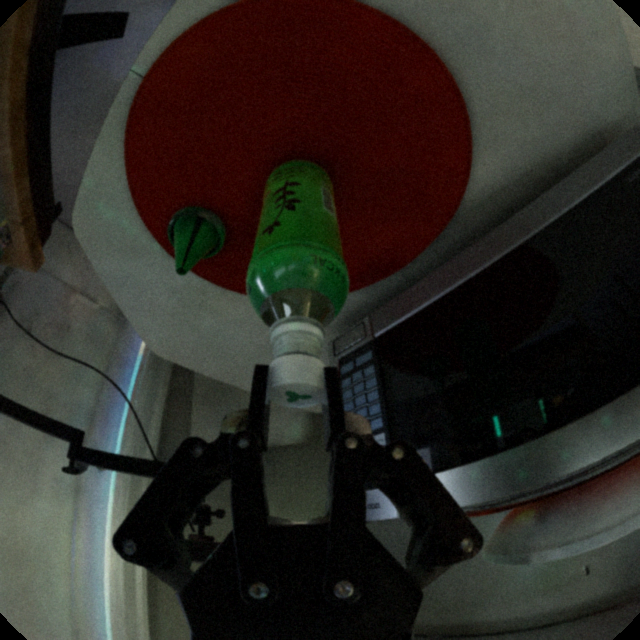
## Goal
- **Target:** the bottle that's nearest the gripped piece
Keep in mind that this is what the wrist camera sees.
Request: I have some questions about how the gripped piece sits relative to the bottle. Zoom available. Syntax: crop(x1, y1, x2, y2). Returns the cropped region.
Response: crop(240, 310, 340, 410)
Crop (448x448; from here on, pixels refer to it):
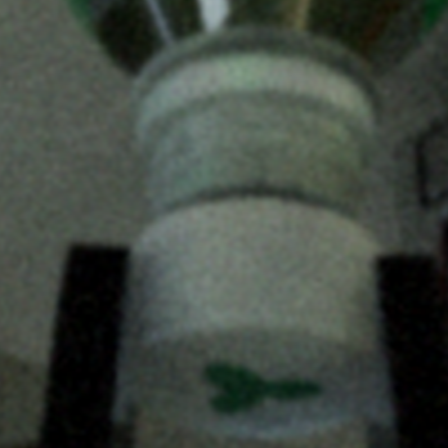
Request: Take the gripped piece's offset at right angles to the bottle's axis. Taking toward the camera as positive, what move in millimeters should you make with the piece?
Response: -3.2 mm
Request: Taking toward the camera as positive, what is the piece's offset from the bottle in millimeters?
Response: 3.2 mm
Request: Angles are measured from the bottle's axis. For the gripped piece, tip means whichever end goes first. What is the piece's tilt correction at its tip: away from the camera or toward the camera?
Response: The tip needs 2.1° toward the camera.
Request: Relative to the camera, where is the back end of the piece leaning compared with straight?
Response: Toward the camera
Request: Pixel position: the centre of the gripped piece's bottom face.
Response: (255, 264)
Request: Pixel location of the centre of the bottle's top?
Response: (257, 236)
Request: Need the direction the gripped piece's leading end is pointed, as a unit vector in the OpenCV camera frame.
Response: [-0.04, -0.77, 0.64]
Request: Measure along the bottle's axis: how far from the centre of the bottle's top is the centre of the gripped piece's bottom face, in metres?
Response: 0.0056 m
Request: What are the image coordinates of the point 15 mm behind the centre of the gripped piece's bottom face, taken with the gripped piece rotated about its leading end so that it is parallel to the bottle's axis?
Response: (257, 381)
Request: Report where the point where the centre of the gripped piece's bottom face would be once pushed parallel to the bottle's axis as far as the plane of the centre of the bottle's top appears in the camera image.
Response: (255, 223)
